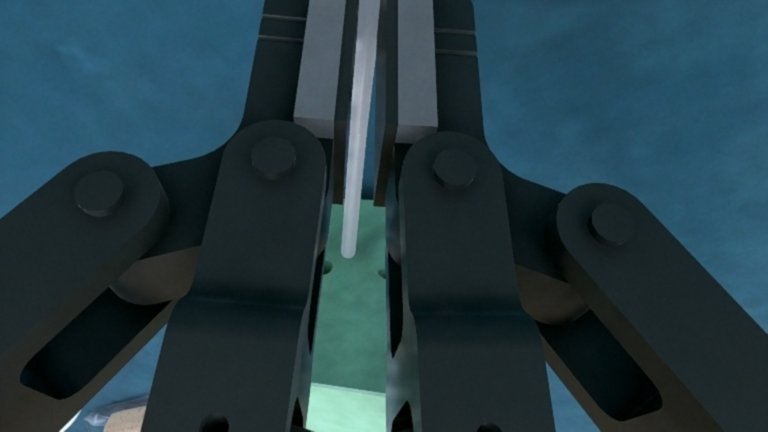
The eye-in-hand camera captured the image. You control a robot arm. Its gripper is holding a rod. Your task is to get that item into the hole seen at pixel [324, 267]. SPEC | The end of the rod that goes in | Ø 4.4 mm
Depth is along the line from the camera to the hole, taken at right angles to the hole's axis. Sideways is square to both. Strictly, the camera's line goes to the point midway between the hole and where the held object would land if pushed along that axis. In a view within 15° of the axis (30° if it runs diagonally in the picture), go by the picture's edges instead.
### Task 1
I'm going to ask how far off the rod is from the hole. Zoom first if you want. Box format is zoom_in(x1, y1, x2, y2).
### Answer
zoom_in(270, 190, 380, 300)
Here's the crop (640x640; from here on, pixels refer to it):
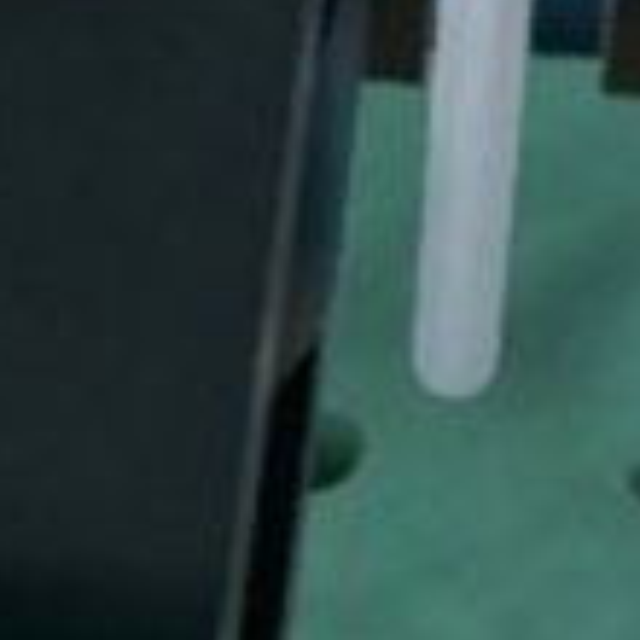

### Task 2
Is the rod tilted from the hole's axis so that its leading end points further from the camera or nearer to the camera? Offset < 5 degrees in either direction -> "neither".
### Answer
Further

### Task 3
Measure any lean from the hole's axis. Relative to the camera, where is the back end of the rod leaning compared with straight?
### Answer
Toward the camera

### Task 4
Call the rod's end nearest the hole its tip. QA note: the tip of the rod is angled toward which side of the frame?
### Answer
Left

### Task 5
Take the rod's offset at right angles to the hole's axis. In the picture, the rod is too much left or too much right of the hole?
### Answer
Too much right

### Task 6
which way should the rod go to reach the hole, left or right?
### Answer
left

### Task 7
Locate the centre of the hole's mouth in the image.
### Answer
(316, 451)

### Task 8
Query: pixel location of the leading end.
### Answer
(454, 365)

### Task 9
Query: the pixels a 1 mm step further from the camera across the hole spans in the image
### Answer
14.6

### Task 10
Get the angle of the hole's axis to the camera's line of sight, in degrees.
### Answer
38

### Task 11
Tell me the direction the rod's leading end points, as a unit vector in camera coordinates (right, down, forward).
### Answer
[-0.09, 0.53, 0.84]

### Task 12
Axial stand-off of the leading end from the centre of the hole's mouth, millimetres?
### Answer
3.7 mm

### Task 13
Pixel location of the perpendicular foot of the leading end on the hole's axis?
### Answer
(299, 412)

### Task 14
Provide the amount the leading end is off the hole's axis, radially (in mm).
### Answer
8.6
